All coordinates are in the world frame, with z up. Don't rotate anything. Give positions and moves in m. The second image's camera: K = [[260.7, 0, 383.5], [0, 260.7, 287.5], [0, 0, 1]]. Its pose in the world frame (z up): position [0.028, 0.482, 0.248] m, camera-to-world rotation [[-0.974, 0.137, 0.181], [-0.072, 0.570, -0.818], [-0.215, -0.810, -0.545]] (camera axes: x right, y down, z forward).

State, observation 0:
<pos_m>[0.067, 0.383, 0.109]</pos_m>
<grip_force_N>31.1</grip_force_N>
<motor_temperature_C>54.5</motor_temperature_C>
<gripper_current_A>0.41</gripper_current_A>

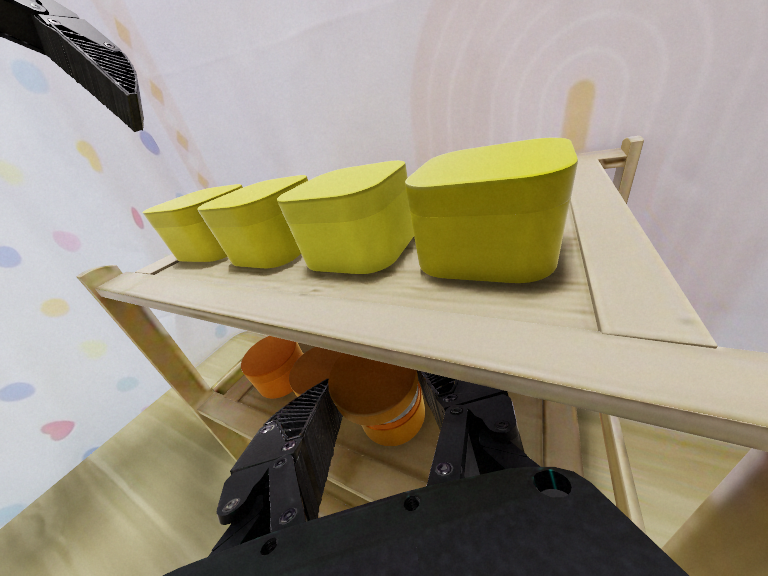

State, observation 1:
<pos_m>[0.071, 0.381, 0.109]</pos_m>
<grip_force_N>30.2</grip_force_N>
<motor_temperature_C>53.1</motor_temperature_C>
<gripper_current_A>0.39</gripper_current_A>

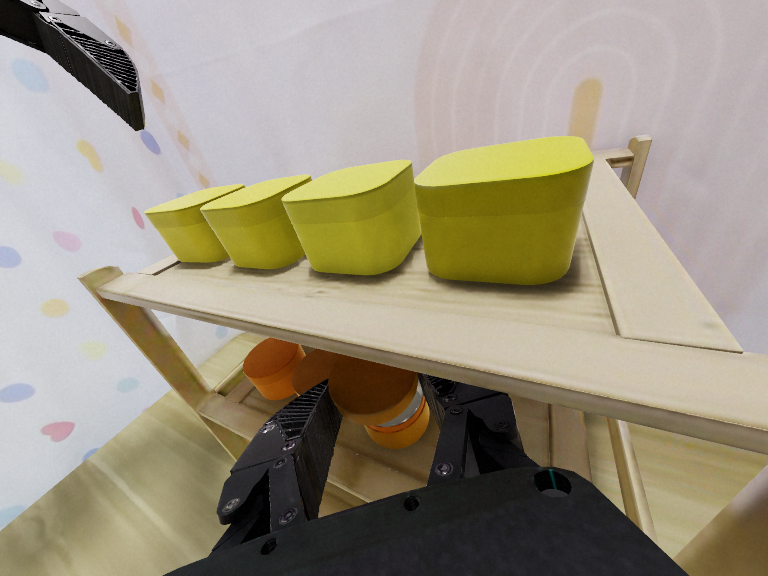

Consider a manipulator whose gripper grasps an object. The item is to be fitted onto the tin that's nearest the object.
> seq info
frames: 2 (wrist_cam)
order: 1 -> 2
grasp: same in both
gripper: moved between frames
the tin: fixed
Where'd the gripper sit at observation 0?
[0.067, 0.383, 0.109]
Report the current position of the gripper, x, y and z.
[0.071, 0.381, 0.109]
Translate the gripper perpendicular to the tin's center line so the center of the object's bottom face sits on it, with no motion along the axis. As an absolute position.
[0.070, 0.366, 0.109]
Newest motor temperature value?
53.1 C
